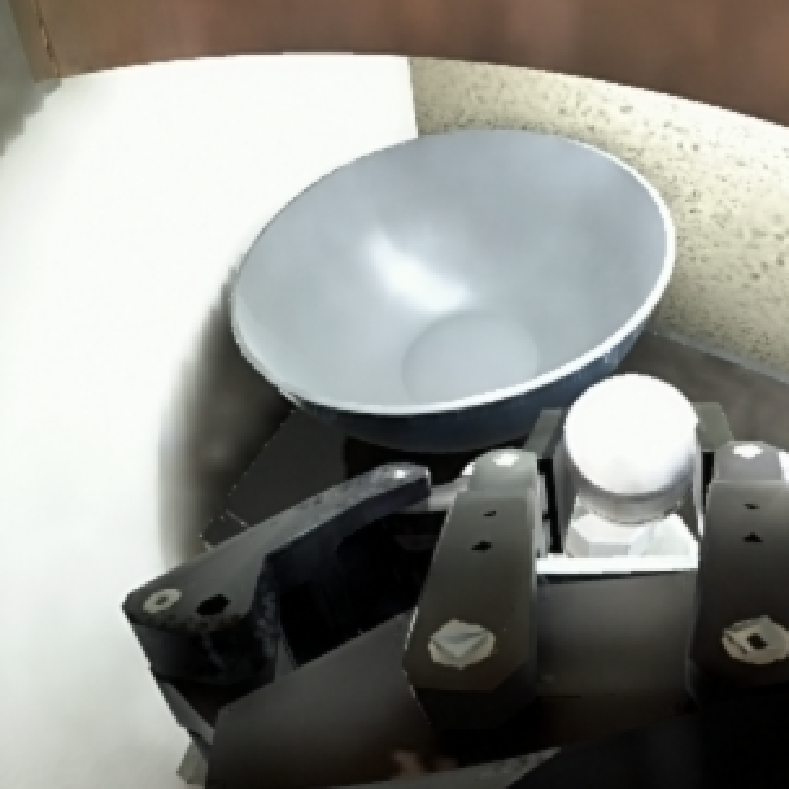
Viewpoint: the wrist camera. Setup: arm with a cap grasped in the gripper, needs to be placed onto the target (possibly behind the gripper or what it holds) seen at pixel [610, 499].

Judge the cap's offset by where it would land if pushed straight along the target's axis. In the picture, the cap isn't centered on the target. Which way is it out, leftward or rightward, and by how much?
Rightward, 4.8 mm

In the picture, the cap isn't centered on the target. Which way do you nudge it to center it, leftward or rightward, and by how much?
Leftward, 4.8 mm

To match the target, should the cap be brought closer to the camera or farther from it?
Closer

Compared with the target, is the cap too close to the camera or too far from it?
Too far

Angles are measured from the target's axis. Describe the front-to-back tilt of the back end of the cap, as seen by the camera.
Leaning toward the camera

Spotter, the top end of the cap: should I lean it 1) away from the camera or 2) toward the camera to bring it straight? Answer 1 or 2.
1

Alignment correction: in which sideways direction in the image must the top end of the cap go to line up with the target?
Right

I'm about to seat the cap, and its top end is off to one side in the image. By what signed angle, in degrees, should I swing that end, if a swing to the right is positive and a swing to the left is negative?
5°
